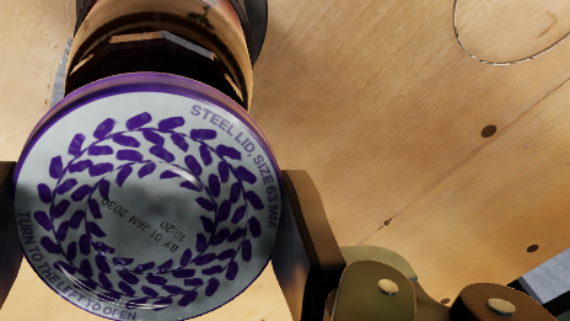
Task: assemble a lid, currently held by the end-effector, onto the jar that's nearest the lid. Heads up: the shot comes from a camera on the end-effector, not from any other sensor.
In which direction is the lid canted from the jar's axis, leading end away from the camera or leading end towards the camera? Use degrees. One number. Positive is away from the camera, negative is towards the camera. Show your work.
If it were straight, the lid would be seen about 38° from end-on
It's seen about 29° from end-on
Its tail end leans 38 - 29 = 9° towards the camera, so its leading end points away from the camera
Answer: +9
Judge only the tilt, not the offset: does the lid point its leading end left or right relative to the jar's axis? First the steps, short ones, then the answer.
Leading end at (151, 206)
10 mm back along its center line: (151, 226)
If it were straight, that would be at (148, 231)
The difference has a component of 1.8 px right
At about 4.24 px/mm, that's 1.8 / 4.24 = 0.4 mm
Its tail end leans asin(0.4 / 10) = 2° that way, so its leading end points left
Answer: left
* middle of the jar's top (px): (153, 133)
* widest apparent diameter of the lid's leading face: 266 px
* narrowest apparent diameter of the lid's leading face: 234 px
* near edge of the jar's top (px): (166, 38)
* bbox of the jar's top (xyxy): [59, 38, 244, 207]
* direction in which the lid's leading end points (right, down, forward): [-0.07, -0.50, 0.86]
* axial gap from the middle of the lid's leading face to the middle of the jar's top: 37.1 mm
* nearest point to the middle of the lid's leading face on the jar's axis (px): (141, 203)
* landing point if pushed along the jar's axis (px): (160, 136)
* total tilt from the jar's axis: 10°
